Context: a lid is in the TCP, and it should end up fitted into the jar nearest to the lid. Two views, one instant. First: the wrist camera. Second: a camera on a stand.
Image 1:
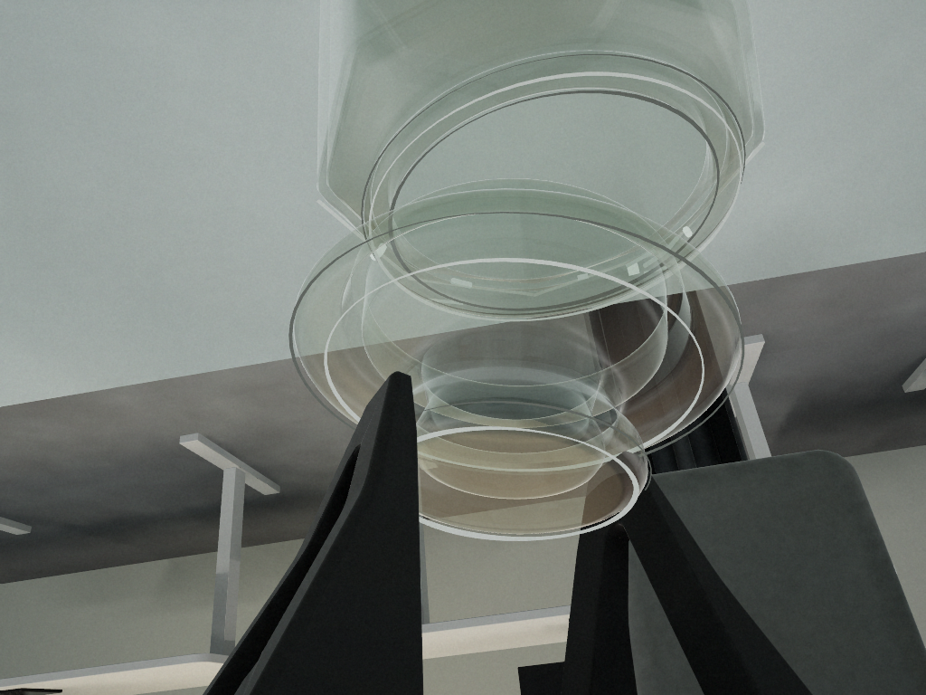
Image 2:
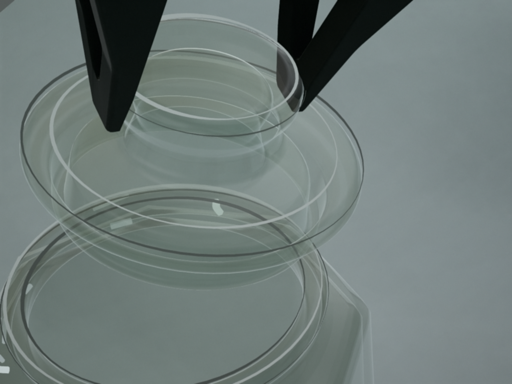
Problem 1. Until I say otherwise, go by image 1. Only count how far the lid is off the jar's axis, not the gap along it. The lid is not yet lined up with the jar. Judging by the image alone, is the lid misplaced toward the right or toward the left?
Toward the left

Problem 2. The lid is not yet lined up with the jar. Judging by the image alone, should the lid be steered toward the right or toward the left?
Toward the right

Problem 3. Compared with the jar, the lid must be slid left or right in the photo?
Right

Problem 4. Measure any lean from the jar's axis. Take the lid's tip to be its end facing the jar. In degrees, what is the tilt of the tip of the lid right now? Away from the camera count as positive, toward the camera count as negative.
+9°

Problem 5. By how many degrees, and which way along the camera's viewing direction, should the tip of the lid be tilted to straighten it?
9° toward the camera

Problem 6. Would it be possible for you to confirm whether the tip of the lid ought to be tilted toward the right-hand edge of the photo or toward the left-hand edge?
It ought to be tilted toward the left-hand edge.

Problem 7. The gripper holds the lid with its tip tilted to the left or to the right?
The tip is tilted to the right.

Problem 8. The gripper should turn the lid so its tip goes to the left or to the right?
So the tip goes to the left.
